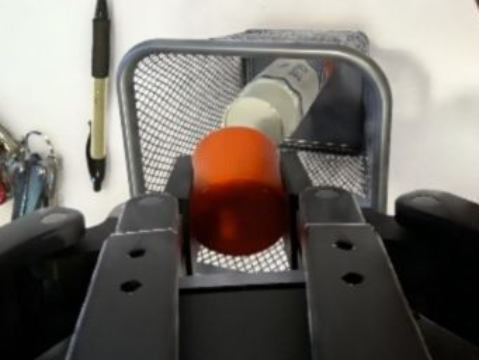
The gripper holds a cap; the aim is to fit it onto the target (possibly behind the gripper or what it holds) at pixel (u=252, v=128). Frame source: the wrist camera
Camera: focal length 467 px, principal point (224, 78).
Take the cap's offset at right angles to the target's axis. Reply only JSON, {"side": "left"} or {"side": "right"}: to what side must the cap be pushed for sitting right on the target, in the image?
{"side": "left"}
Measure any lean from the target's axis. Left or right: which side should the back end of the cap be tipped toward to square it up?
Left
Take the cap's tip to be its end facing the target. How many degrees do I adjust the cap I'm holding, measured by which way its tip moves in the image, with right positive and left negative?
21°
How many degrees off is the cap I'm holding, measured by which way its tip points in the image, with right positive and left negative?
-21°
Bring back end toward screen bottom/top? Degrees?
Toward screen top, 10°
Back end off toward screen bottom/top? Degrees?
Toward screen bottom, 10°
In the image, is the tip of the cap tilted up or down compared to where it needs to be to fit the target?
up
